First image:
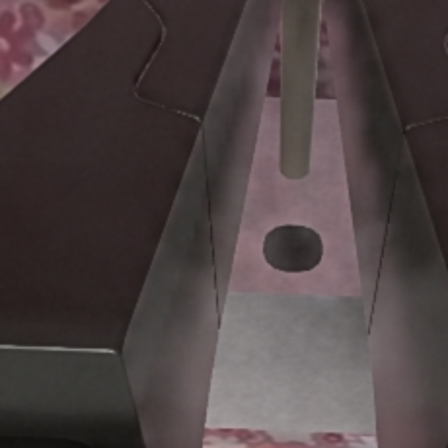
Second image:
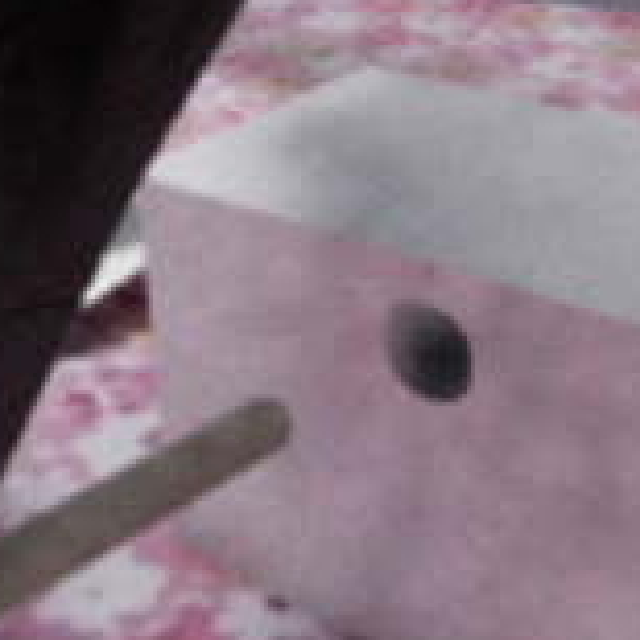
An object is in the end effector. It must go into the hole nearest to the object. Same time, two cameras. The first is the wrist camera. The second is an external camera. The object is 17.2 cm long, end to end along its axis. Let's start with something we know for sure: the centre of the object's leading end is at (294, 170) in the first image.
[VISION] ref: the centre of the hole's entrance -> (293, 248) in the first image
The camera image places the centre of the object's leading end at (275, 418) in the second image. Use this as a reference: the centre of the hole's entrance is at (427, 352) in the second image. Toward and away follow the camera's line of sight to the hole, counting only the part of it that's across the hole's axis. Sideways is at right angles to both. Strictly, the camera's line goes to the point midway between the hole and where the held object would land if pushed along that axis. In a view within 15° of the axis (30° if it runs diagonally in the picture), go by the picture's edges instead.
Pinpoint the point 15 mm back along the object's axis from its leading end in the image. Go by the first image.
(297, 90)
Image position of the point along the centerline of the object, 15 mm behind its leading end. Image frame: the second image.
(137, 497)
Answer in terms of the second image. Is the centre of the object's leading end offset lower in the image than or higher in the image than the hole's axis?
higher
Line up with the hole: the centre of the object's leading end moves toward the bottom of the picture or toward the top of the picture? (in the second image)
down
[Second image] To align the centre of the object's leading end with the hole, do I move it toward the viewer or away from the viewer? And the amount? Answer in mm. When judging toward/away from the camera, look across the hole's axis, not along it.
away, 1.6 mm
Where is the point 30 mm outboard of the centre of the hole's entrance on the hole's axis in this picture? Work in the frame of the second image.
(175, 499)
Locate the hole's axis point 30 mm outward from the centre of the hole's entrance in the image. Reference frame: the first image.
(299, 101)
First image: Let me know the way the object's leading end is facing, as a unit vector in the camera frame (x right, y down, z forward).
[-0.02, 0.82, 0.57]
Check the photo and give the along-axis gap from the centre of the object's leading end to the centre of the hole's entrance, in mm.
19.0 mm
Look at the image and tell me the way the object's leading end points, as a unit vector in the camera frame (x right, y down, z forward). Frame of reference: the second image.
[0.74, -0.39, 0.55]
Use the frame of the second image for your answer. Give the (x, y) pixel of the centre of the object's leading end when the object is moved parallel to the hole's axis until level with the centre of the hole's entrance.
(429, 329)
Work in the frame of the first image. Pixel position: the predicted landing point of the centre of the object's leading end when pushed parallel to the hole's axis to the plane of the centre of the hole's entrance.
(291, 259)
